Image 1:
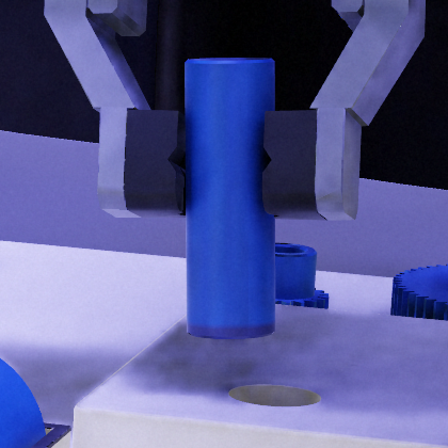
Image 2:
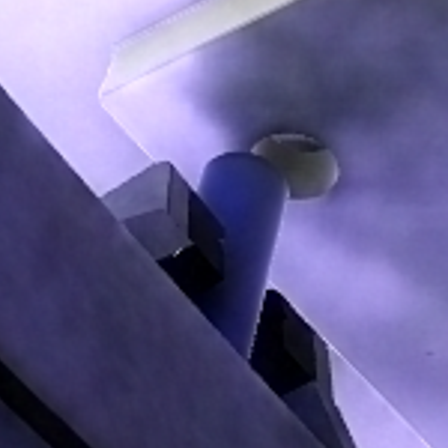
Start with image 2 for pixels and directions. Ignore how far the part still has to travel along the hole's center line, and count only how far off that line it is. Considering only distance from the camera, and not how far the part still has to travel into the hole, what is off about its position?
It is too close to the camera
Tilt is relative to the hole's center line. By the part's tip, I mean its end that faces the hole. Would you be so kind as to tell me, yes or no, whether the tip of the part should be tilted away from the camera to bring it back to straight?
No
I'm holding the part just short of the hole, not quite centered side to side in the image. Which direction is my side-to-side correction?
Rightward.
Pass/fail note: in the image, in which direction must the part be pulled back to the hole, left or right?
Right
